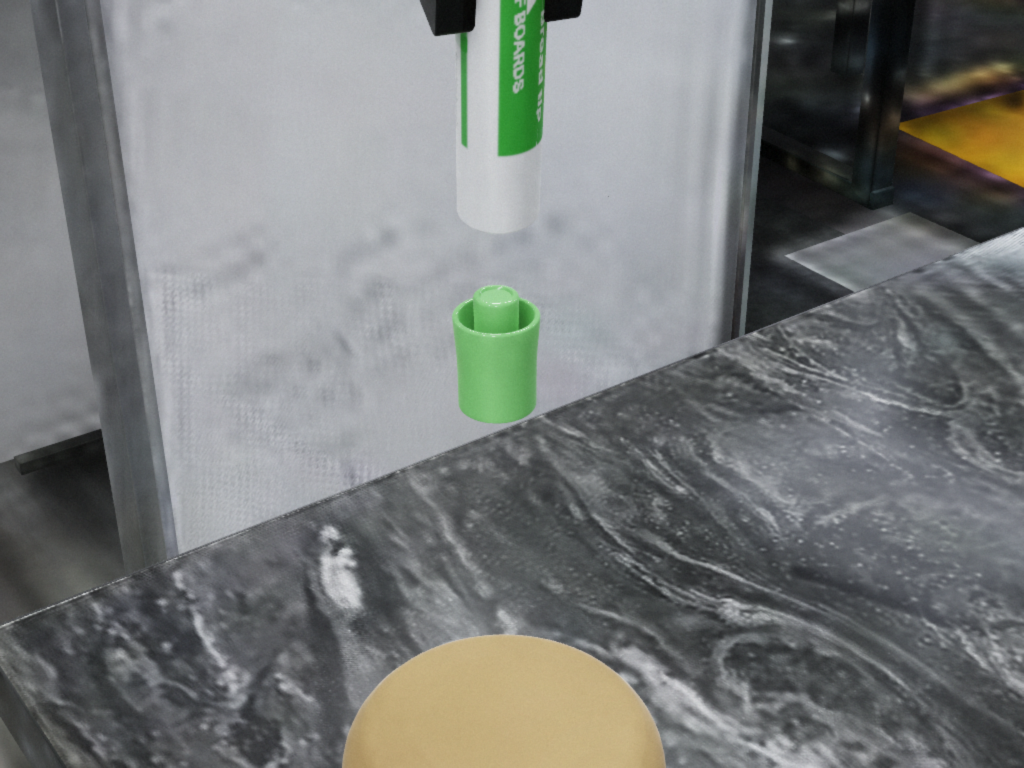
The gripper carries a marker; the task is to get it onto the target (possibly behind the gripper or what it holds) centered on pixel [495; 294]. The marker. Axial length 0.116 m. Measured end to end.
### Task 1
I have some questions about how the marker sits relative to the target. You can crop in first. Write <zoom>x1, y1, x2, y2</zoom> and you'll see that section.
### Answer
<zoom>300, 30, 670, 400</zoom>
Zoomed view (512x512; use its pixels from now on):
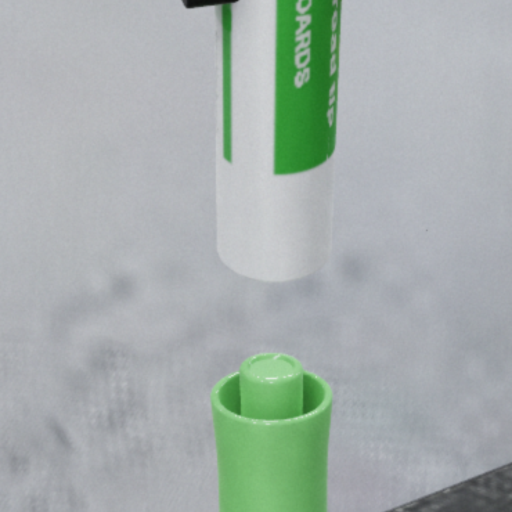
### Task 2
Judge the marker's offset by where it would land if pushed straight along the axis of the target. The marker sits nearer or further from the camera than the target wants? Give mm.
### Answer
Further, 2.2 mm.
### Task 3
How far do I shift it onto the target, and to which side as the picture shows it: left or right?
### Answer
0.6 mm to the left
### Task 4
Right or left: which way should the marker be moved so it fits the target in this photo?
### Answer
left
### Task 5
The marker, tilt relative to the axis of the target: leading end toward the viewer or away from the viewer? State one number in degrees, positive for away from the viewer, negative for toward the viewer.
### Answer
11
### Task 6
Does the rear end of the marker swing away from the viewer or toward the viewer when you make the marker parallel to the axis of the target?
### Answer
Away
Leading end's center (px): (274, 251)
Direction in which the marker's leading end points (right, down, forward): [-0.02, 0.75, 0.67]
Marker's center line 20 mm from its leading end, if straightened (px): (272, 123)
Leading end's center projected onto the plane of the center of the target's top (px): (275, 359)
